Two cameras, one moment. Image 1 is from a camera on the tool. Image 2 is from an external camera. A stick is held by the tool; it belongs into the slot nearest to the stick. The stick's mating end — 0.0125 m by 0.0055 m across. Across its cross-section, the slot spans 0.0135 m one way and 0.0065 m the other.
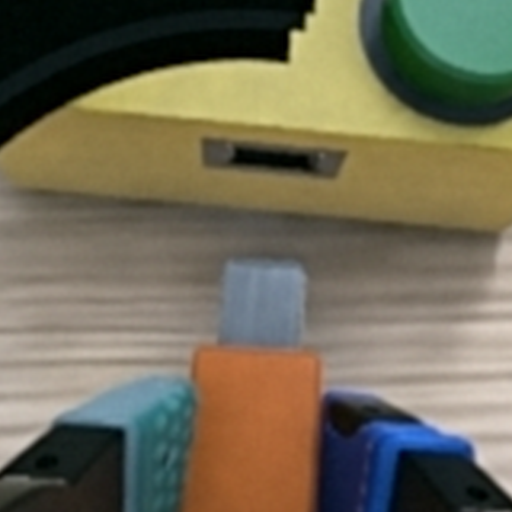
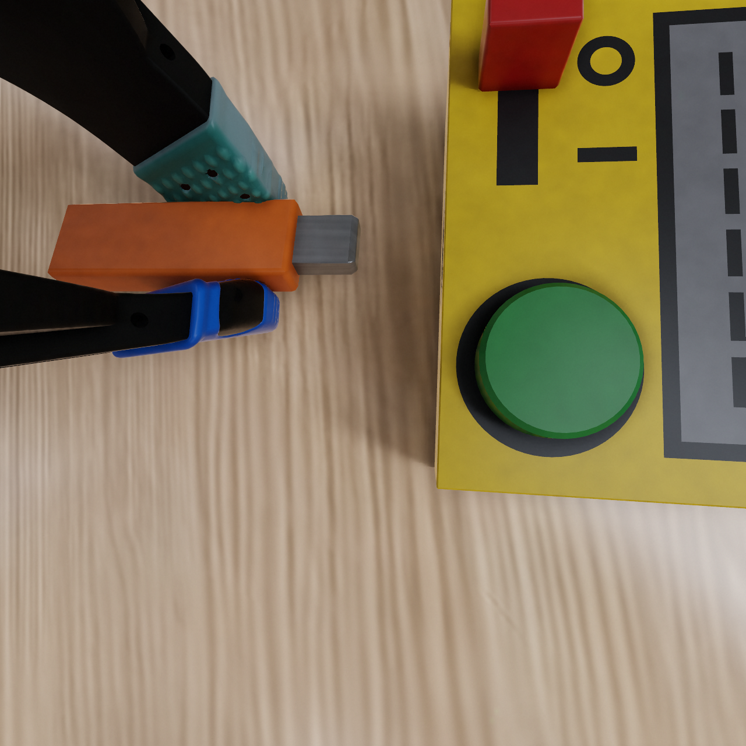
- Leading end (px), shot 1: (266, 263)
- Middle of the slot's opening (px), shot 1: (271, 159)
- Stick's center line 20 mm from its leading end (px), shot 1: (257, 389)
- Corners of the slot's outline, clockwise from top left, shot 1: (229, 147), (317, 155), (311, 170), (228, 163)
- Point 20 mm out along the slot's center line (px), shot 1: (262, 274)
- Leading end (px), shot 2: (358, 244)
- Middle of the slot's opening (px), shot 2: (442, 250)
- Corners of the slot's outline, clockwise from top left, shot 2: (444, 212), (442, 276), (441, 286), (443, 227)
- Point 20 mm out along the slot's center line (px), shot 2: (357, 251)
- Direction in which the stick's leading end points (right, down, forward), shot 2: [0.99, 0.02, -0.12]
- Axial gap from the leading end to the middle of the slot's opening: 19.0 mm
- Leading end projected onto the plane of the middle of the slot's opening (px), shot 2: (443, 244)
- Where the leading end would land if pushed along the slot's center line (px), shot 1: (275, 150)
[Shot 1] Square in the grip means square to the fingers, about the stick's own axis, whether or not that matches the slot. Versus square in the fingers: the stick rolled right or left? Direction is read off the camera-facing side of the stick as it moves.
Left
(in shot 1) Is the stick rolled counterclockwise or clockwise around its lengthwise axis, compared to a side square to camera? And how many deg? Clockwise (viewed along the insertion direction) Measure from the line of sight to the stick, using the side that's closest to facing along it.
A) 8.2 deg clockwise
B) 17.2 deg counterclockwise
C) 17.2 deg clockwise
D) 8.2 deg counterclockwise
D
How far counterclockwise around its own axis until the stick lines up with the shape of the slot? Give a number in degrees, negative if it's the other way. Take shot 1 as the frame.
-10.9
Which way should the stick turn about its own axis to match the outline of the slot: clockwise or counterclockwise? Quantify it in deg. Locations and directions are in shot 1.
10.9 deg clockwise
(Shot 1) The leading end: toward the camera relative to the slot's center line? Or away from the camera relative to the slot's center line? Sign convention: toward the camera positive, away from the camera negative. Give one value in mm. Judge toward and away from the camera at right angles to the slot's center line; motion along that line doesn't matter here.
4.5
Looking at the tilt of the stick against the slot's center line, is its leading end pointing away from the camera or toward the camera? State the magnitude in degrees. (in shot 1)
0.2 deg away
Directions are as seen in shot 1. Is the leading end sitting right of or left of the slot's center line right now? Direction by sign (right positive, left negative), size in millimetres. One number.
0.5
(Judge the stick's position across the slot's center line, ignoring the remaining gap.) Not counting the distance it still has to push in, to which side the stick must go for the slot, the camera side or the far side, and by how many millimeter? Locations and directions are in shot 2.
To the far side, 4.3 mm.
